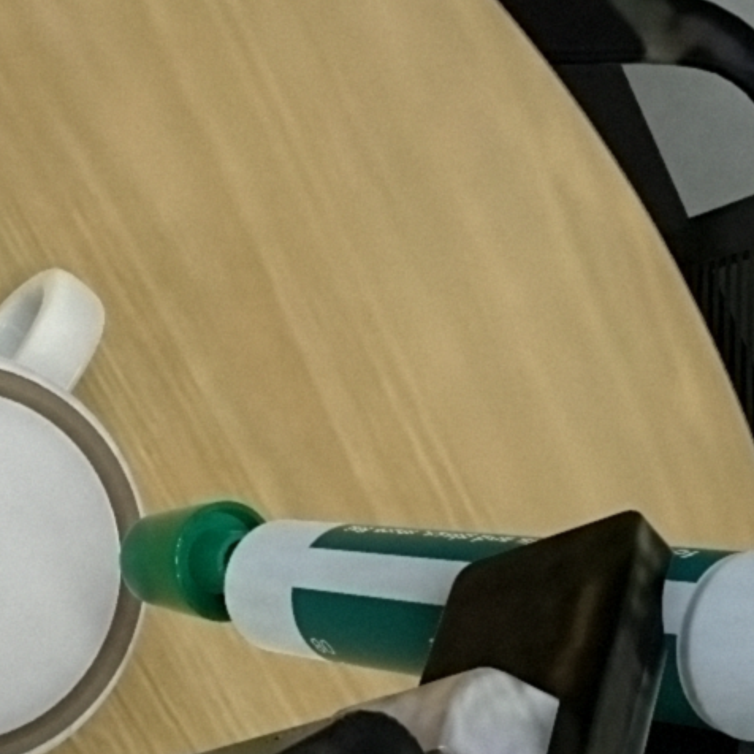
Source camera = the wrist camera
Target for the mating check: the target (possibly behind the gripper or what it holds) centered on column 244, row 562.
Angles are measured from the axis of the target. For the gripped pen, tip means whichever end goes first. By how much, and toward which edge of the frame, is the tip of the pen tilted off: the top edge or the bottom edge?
1.8° toward the top edge
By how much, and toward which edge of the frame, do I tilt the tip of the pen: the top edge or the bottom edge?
1.8° toward the bottom edge
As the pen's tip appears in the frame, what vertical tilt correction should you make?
Tip tilted down
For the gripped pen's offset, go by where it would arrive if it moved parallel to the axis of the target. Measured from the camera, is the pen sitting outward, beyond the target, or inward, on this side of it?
Inward
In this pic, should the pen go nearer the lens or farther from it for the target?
Farther
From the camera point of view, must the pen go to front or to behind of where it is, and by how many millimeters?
To behind, 6.6 mm
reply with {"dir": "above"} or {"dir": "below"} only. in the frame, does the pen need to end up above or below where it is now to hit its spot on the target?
{"dir": "above"}
